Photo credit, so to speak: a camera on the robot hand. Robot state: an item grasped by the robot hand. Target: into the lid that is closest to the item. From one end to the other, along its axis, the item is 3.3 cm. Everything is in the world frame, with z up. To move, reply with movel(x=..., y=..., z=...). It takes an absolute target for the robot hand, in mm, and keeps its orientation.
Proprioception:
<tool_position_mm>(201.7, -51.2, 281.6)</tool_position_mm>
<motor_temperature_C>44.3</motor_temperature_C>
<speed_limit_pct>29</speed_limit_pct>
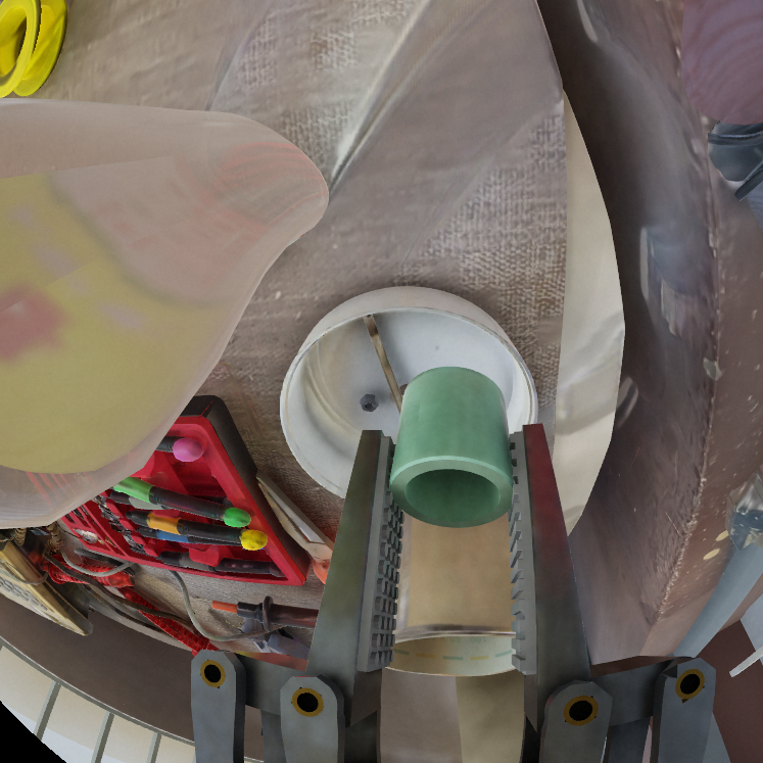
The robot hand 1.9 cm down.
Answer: movel(x=201.7, y=-51.2, z=262.6)
